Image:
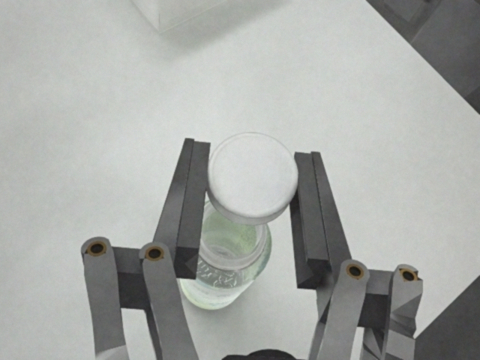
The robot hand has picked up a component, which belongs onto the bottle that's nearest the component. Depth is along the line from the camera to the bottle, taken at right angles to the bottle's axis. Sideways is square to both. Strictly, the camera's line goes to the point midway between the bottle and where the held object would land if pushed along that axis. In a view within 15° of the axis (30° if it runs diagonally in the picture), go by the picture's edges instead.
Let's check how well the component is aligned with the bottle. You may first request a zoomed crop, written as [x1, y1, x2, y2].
[160, 100, 350, 290]
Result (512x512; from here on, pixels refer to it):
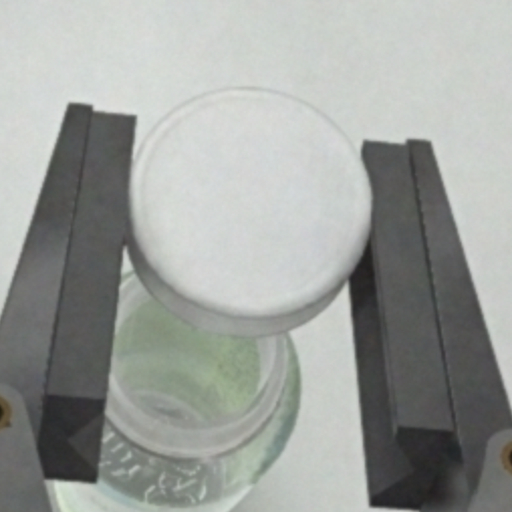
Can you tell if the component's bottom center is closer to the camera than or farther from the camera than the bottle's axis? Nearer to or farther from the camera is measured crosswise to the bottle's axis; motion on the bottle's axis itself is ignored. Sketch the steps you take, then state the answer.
Bottom at (242, 222), bottle at (195, 339)
Gap along the axis ≈ 32.4 mm
Pushed straight on, it lands at (218, 281)
Its miss has a component of 62.6 px farther from the camera
Scale that way ≈ 4.91 px/mm
Offset = 62.6 / 4.91 = 12.7 mm
So: Farther
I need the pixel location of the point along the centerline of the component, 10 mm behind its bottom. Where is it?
(249, 202)
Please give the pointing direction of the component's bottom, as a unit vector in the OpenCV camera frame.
[-0.09, 0.33, 0.94]
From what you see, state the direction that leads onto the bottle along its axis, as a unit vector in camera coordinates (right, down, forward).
[-0.12, 0.36, 0.92]
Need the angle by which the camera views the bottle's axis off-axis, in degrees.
16
